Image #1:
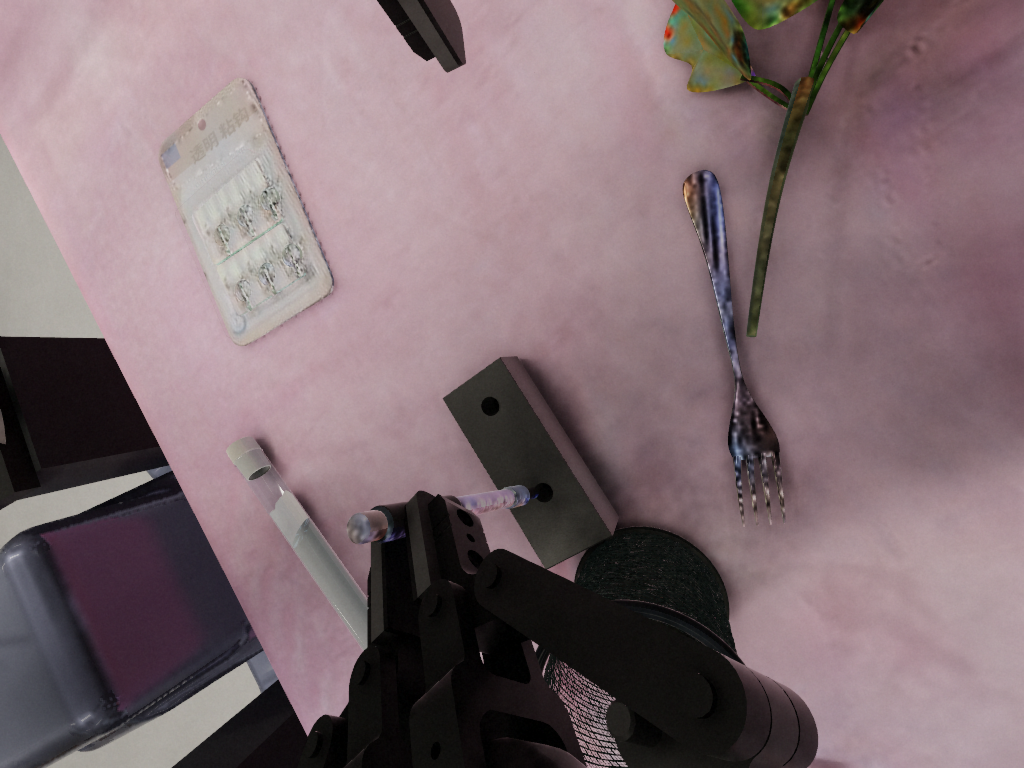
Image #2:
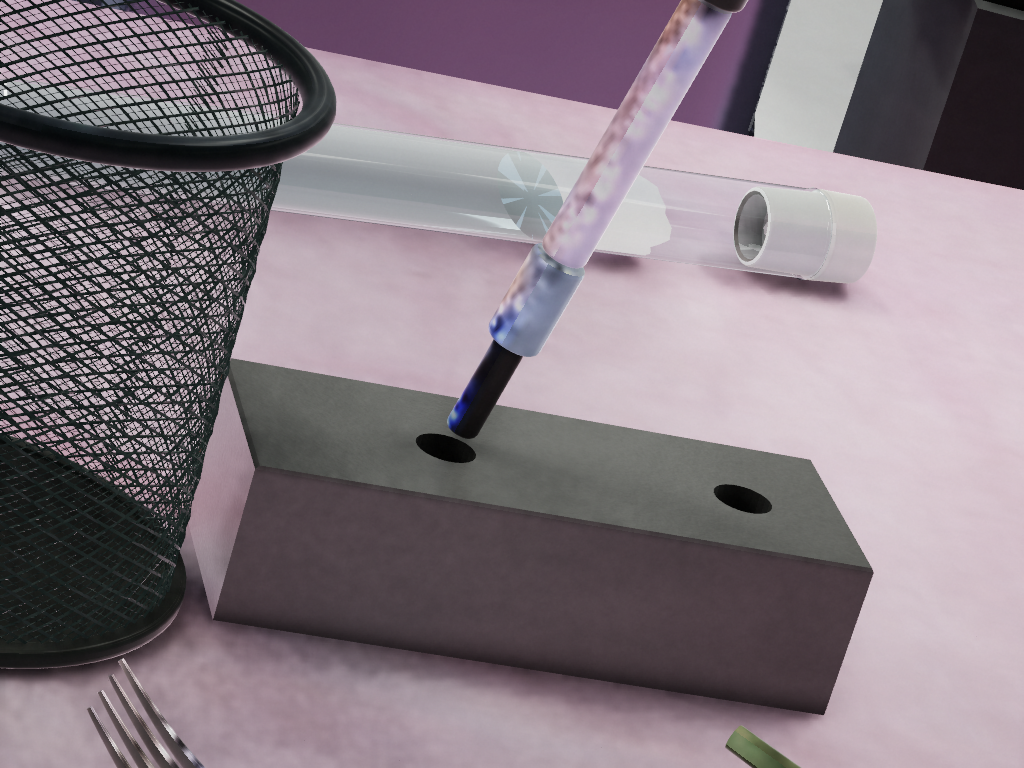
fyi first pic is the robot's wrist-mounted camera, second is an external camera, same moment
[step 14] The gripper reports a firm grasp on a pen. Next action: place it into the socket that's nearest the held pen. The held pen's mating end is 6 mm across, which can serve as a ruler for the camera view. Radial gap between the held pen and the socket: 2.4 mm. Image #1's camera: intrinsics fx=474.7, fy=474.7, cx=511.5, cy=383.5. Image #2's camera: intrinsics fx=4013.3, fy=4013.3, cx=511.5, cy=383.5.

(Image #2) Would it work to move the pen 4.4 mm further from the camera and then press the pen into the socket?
Not yet. That move goes the wrong way. Tilt the pen's rear end 13 deg to the left, pivoting on its leading end. Move the pen 4.4 mm nearer to the camera. Then guide it straight in.
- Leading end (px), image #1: (534, 492)
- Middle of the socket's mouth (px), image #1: (543, 492)
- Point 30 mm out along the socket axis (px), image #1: (526, 510)
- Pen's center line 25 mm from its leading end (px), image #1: (516, 496)
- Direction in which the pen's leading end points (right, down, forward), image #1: [0.39, 0.14, 0.91]
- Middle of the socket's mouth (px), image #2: (445, 448)
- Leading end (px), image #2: (459, 431)
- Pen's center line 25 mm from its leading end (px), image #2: (527, 315)
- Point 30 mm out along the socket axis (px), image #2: (492, 293)
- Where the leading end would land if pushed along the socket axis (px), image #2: (456, 441)
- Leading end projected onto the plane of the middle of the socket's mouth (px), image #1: (535, 491)
